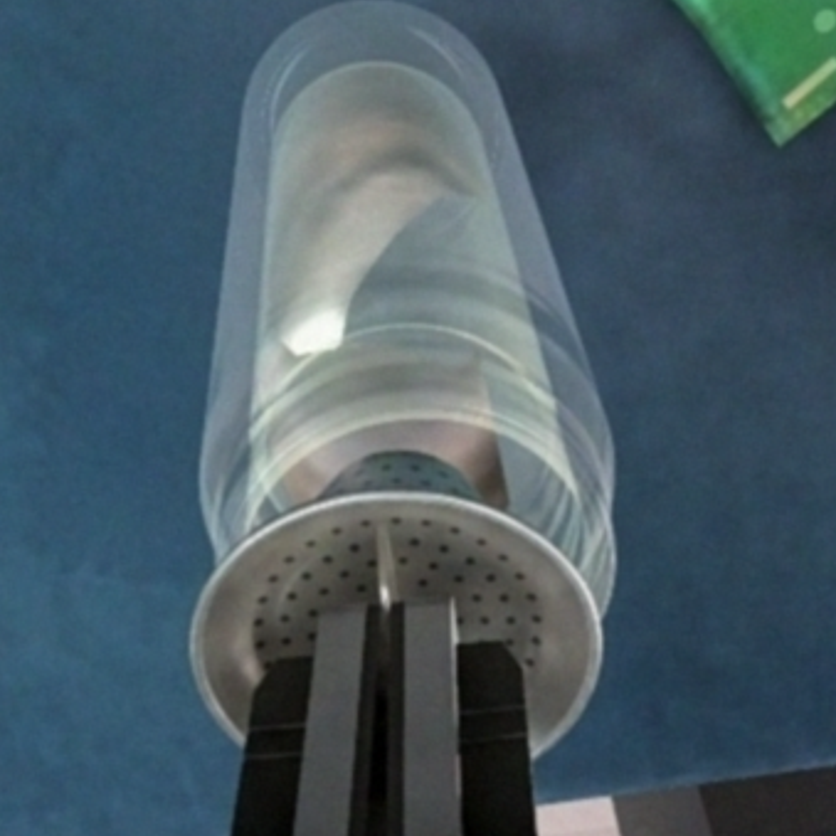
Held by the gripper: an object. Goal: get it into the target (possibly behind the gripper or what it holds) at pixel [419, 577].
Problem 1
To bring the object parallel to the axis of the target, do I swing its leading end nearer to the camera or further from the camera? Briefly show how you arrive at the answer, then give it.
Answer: Leading end at [400, 515]
10 mm back along its center line: [399, 564]
If it were straight, that would be at [404, 557]
The difference has a component of 6.5 px further from the camera
At about 6.94 px/mm, that's 6.5 / 6.94 = 0.9 mm
Its back end leans asin(0.9 / 10) = 5° that way, so its leading end points nearer to the camera
=> further
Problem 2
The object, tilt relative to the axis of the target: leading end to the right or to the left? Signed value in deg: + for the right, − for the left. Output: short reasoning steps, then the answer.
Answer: Leading end at [400, 515]
10 mm back along its center line: [399, 564]
If it were straight, that would be at [404, 557]
The difference has a component of 5.4 px to the left
At about 8.26 px/mm, that's 5.4 / 8.26 = 0.7 mm
Its back end leans asin(0.7 / 10) = 4° that way, so its leading end points to the right
=> 4
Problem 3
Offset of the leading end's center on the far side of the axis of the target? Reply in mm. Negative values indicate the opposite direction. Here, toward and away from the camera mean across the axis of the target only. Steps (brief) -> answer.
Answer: Leading end at [400, 515], target at [419, 577]
Gap along the axis ≈ 11.7 mm
Pushed straight in, it lands at [397, 469]
Its miss has a component of 108.8 px nearer to the camera
Scale that way ≈ 6.3 px/mm
Offset = 108.8 / 6.3 = 17.3 mm
=> -17.3
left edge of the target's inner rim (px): [240, 594]
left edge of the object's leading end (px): [317, 519]
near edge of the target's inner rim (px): [404, 420]
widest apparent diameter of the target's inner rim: 356 px
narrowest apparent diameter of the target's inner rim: 295 px
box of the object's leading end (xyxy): [317, 446, 484, 580]
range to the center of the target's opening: 22.5 cm
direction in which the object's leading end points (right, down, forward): [-0.06, -0.59, 0.81]
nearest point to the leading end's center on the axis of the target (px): [424, 625]
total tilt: 7 deg
